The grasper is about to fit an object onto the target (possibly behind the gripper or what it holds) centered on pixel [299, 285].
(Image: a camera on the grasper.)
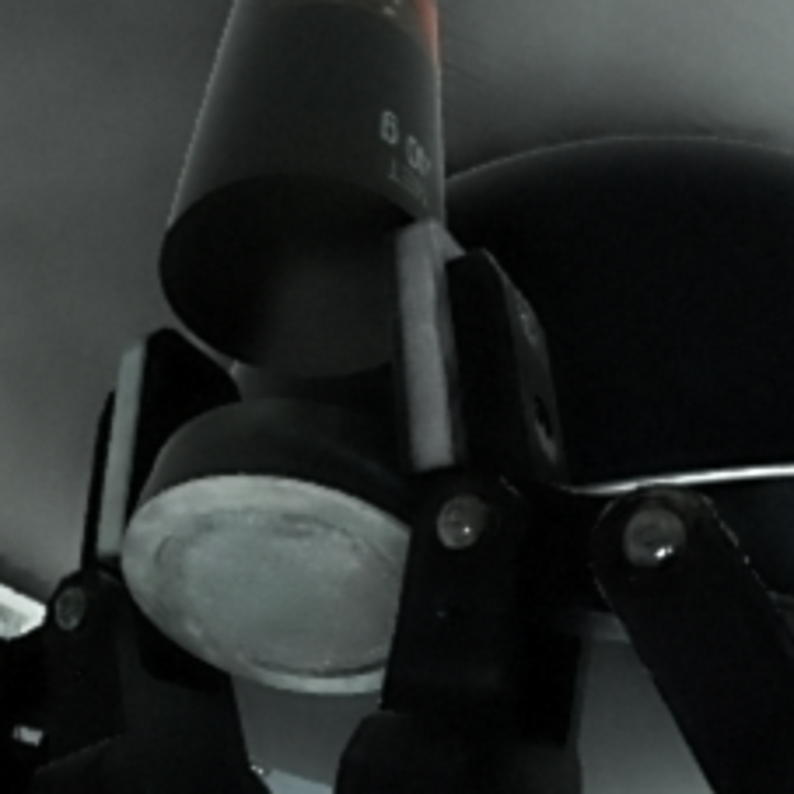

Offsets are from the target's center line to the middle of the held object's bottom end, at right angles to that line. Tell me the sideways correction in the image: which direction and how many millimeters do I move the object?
Left, 4.5 mm

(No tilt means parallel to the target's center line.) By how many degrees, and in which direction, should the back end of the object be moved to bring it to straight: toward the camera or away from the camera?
11°, away from the camera

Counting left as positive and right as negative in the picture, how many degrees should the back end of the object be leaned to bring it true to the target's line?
-8°

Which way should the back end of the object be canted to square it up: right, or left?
It should be canted right.

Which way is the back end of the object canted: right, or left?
It's canted left.

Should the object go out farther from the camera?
No
